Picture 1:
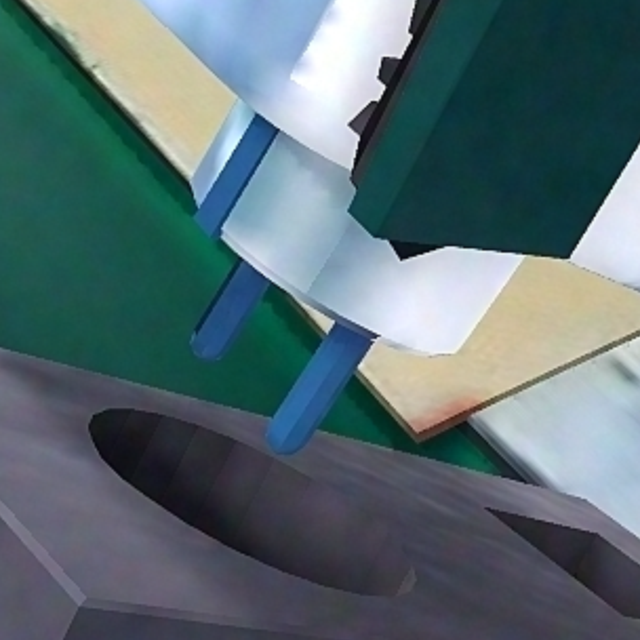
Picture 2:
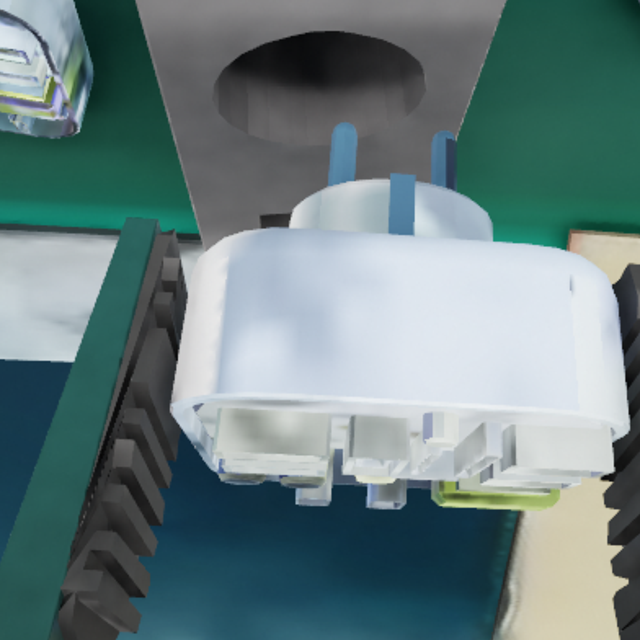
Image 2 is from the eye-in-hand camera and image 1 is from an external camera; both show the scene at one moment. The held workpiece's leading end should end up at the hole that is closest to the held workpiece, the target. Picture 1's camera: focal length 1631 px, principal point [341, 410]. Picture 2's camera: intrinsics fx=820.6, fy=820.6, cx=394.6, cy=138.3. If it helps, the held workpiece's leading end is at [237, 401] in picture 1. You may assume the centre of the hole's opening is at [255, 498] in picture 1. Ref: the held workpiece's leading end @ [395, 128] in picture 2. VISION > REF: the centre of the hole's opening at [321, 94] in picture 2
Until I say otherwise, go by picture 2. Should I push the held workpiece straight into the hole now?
No. Swing the held workpiece's tail end 8° right, pivoting on its leading end. Move the held workpiece 13 mm left and 6 mm towards the camera. Then slide it straight in.
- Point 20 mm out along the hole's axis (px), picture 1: [336, 338]
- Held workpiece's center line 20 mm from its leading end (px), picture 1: [327, 261]
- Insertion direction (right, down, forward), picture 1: [-0.45, 0.87, 0.20]
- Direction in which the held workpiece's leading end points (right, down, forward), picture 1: [-0.53, 0.79, 0.31]
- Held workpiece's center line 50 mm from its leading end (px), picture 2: [384, 397]
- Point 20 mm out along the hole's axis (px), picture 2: [329, 191]
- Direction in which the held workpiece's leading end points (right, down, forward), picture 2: [0.03, -0.87, 0.49]
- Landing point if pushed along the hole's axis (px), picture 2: [391, 102]
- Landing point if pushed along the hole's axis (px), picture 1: [215, 445]
